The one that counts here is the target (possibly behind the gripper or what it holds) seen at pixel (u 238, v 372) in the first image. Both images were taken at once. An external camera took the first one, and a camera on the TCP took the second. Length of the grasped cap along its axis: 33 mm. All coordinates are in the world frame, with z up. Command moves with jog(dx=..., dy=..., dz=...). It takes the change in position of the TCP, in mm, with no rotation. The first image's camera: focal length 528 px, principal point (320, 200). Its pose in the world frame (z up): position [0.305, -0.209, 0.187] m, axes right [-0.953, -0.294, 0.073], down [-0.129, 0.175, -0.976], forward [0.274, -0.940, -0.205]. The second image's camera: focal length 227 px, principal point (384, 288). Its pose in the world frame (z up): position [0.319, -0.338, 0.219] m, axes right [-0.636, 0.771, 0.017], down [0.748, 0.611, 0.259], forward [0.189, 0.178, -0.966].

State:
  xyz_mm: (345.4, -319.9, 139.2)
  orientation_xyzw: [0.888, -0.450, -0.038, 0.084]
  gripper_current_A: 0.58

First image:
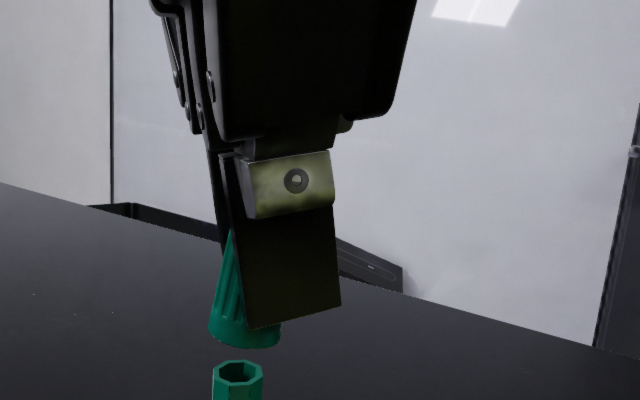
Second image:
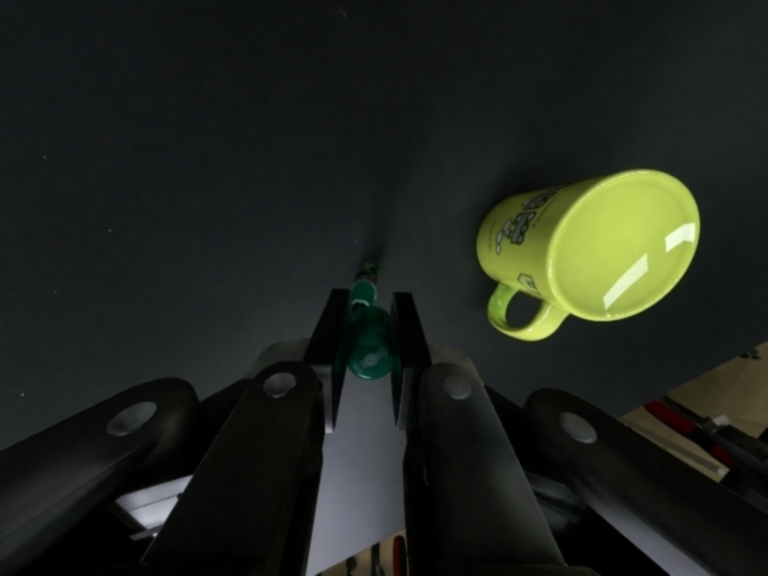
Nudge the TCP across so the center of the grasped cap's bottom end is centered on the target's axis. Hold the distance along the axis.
jog(dx=3.8, dy=-5.5, dz=0.0)
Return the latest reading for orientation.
[0.888, -0.450, -0.038, 0.084]
